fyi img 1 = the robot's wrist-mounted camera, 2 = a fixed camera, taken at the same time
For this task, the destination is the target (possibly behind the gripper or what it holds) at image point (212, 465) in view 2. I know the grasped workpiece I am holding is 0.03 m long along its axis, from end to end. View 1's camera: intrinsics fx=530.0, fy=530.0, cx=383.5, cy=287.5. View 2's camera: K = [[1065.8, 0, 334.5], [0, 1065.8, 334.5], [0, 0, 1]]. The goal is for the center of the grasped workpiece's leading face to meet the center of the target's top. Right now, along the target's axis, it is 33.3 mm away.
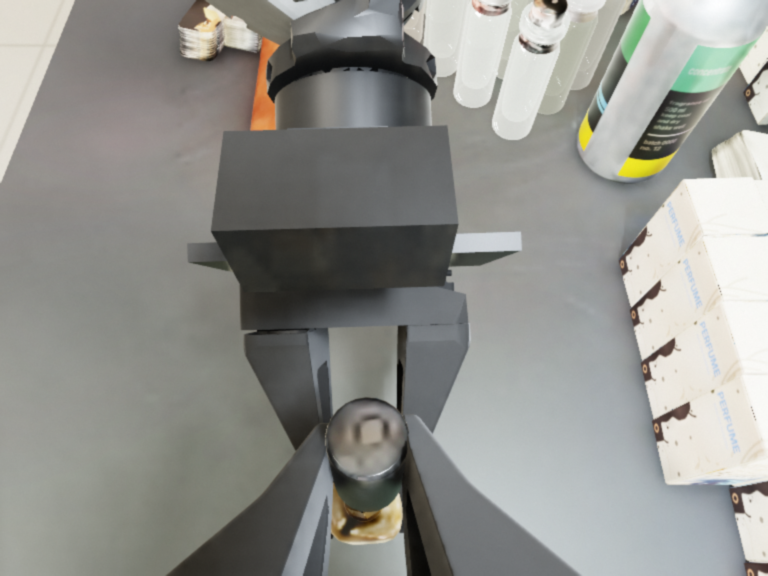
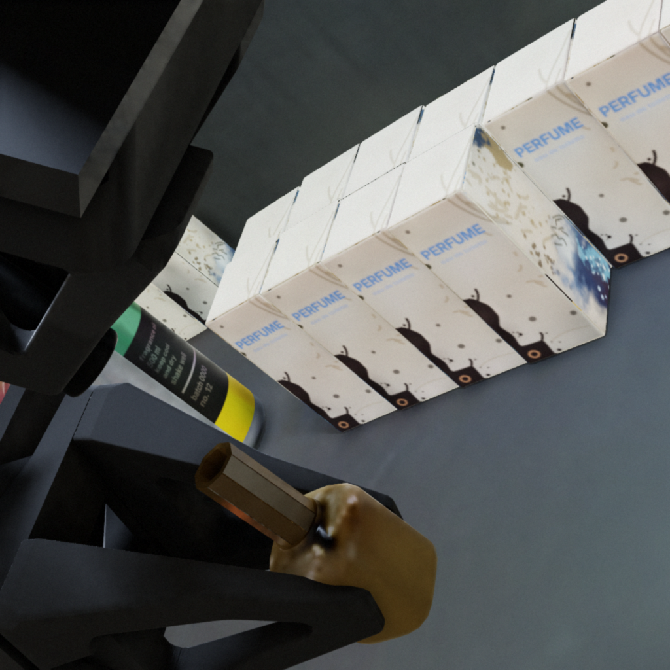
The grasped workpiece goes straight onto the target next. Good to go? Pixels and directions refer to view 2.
No. Tilt the grasped workpiece's tail end 3° toward the top of the picture and 6° to the near side, pivoting on its leading end. Move the grasped workpiece 2.7 mm toward the bottom of the picture and 1.2 mm to the near side. Then push it straight on.
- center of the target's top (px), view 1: (360, 490)
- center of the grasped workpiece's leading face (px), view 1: (368, 476)
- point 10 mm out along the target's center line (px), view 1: (359, 486)
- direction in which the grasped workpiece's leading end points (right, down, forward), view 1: [-0.02, 0.55, 0.83]
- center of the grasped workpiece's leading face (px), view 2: (96, 365)
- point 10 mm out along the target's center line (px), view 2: (177, 440)
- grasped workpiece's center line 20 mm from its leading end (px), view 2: (10, 310)
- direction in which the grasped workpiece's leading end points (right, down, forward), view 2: [0.75, 0.55, 0.37]
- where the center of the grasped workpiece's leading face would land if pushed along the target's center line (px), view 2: (218, 453)
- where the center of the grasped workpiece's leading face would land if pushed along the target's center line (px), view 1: (370, 492)
